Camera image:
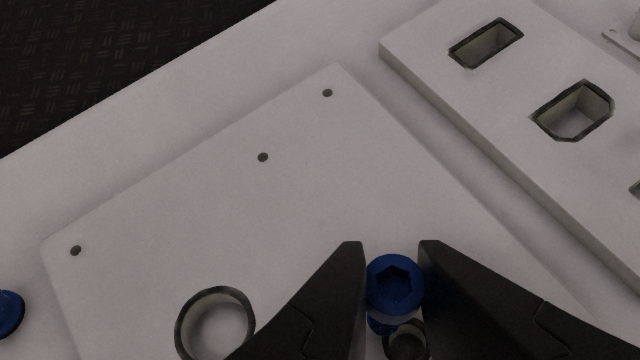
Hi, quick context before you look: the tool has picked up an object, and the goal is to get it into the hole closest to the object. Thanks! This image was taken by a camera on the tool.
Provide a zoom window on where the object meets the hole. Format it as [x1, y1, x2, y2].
[330, 220, 470, 360]
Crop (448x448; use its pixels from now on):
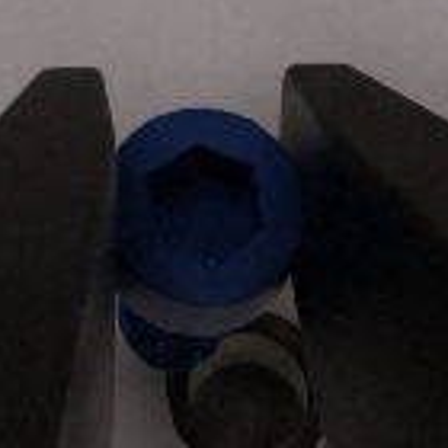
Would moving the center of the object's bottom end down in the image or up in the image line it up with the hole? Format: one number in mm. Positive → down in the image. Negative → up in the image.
5.2
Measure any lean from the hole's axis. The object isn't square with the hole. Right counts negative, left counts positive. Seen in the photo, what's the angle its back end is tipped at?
-6°
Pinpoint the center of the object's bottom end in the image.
(170, 317)
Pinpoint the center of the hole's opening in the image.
(247, 391)
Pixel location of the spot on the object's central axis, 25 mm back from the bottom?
(201, 216)
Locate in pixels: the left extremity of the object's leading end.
(116, 317)
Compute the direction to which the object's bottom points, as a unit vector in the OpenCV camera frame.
[0.03, 0.49, 0.87]
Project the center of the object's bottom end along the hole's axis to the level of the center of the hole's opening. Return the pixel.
(171, 324)
